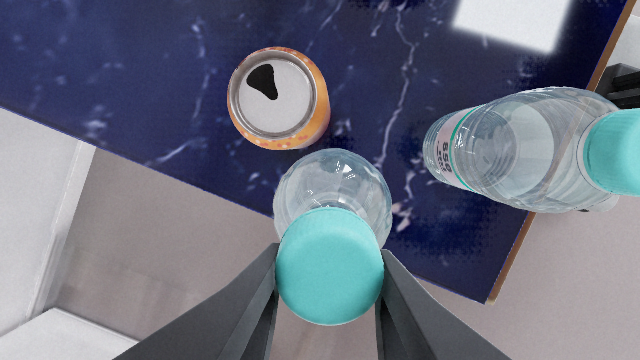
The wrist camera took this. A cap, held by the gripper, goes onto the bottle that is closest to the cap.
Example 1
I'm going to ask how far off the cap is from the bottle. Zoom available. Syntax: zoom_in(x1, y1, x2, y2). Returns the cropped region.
zoom_in(250, 160, 420, 330)
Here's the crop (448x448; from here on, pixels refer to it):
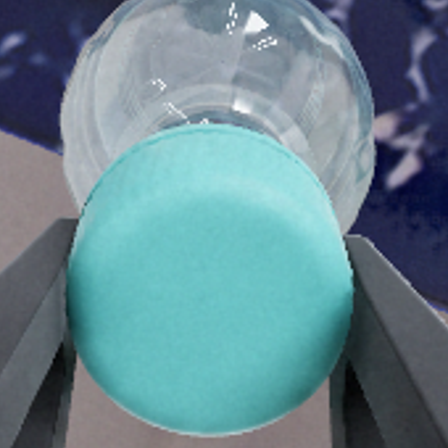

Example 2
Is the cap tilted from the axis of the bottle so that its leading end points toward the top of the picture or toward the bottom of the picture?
Up

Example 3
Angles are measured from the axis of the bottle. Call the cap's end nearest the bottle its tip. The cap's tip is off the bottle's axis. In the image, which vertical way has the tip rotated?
Up

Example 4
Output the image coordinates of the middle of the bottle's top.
[212, 190]

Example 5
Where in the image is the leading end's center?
[207, 248]

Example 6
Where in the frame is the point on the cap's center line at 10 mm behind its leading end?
[208, 285]

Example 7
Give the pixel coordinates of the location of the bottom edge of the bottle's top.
[212, 294]

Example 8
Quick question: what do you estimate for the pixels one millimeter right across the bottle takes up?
6.6

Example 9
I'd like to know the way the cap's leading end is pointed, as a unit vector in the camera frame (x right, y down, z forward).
[0.02, -0.20, 0.98]

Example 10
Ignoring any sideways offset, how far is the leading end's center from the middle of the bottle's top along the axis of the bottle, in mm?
Hard to tell from nearly end-on: probably 25 to 41 mm. A side view would settle it.

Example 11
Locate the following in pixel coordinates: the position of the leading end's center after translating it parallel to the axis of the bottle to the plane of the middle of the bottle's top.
[212, 190]

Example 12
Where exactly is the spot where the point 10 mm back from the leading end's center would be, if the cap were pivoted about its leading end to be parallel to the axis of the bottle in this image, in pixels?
[205, 275]

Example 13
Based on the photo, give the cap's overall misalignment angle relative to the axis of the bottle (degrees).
6.8°
